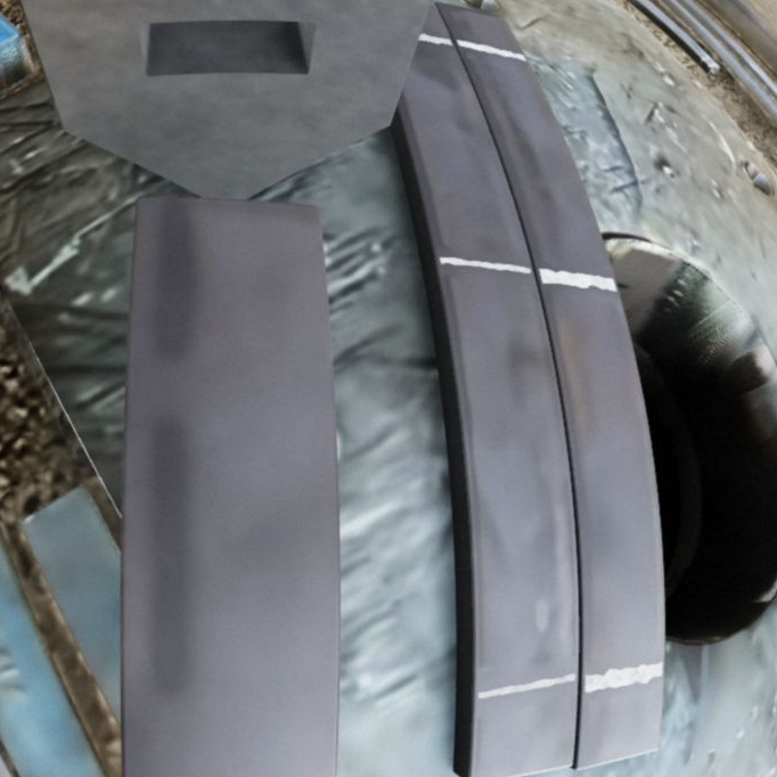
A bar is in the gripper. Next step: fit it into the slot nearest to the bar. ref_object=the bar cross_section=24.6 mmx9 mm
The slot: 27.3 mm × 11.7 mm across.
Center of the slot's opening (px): (227, 47)
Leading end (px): (226, 216)
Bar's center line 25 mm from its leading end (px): (228, 380)
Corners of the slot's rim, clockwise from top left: (137, 24), (316, 22), (308, 74), (145, 76)
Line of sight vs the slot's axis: 37 degrees
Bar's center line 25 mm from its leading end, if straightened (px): (232, 379)
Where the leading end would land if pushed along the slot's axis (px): (219, 73)
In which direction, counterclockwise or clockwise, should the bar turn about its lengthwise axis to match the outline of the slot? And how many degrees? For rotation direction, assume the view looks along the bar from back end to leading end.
5 degrees counterclockwise
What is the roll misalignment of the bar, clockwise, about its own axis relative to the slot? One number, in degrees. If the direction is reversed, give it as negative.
5
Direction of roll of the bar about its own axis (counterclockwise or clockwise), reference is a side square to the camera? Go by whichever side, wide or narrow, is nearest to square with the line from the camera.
Clockwise
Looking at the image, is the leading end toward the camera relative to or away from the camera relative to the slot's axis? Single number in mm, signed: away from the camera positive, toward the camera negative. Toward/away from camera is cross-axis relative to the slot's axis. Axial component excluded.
6
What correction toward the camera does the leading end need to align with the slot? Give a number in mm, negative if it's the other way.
6
